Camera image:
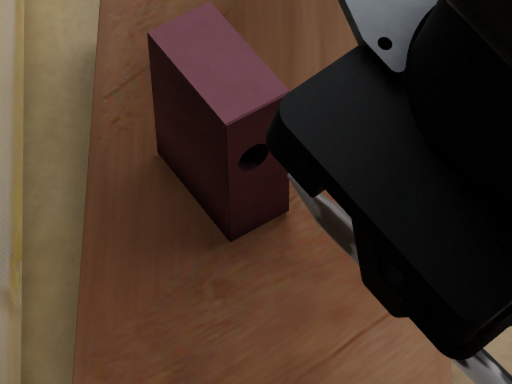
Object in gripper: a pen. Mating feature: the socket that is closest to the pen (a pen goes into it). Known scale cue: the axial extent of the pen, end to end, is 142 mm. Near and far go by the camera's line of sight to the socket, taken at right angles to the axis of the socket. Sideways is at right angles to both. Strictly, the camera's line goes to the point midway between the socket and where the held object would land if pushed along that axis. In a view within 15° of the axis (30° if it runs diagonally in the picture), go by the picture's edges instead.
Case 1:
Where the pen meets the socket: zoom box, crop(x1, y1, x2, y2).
crop(180, 70, 400, 290)
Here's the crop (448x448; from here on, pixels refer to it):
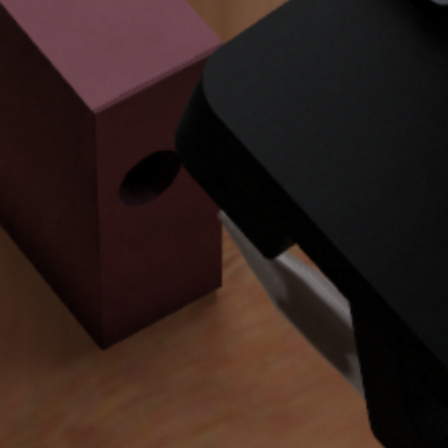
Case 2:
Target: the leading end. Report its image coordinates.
(219, 213)
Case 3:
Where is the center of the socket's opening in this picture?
(149, 178)
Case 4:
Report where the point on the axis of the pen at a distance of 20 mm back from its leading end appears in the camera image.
(319, 312)
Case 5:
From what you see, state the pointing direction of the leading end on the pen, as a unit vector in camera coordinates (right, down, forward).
[-0.67, -0.68, 0.30]
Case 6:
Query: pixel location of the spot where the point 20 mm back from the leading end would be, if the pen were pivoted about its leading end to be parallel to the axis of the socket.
(303, 310)
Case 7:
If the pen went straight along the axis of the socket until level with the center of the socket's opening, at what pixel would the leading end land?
(158, 141)
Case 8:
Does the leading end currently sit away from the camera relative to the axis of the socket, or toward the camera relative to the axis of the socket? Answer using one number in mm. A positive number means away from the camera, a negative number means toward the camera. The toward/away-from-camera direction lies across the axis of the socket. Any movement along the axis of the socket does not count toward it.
-5.9
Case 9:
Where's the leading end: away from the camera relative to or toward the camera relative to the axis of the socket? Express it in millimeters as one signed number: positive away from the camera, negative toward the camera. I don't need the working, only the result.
-5.9
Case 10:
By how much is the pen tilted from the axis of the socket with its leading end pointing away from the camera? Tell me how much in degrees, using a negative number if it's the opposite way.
-13
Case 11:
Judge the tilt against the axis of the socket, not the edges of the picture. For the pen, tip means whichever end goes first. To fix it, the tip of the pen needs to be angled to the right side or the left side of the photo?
It needs to be angled to the right side.
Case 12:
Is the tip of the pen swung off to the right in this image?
No.
